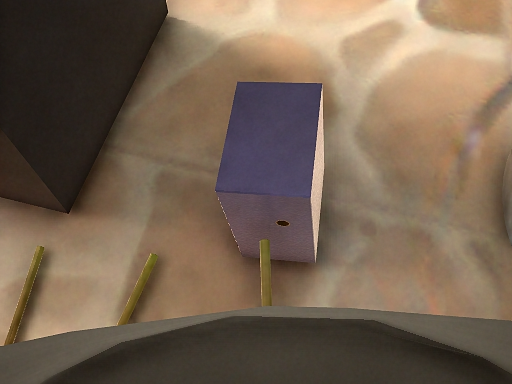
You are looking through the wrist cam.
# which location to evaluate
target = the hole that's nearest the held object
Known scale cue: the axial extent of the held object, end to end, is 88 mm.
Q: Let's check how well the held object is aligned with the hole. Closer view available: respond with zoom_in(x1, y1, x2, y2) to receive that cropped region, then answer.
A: zoom_in(230, 190, 350, 310)
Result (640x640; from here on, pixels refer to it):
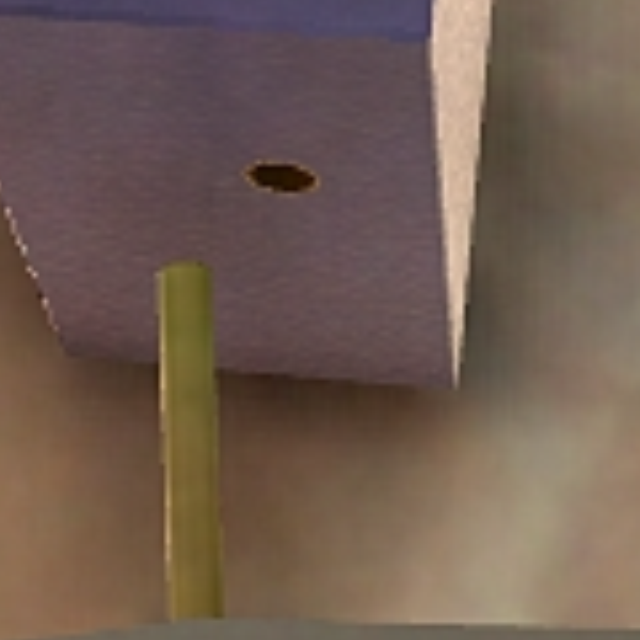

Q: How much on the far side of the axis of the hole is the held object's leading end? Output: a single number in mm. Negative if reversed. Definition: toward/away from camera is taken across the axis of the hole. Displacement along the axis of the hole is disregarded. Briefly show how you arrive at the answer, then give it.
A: Leading end at (185, 271), hole at (281, 177)
Gap along the axis ≈ 6.0 mm
Pushed straight in, it lands at (196, 196)
Its miss has a component of 30.0 px away from the camera
Scale that way ≈ 5.81 px/mm
Offset = 30.0 / 5.81 = 5.2 mm
So: 5.2

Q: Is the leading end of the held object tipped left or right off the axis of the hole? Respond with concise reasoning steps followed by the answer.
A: Leading end at (185, 271)
20 mm back along its center line: (191, 543)
If it were straight, that would be at (146, 540)
The difference has a component of 45.3 px right
At about 14.67 px/mm, that's 45.3 / 14.67 = 3.1 mm
Its back end leans asin(3.1 / 20) = 9° that way, so its leading end points left
So: Left
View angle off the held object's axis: 67°
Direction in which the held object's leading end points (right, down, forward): [-0.01, -0.88, 0.47]
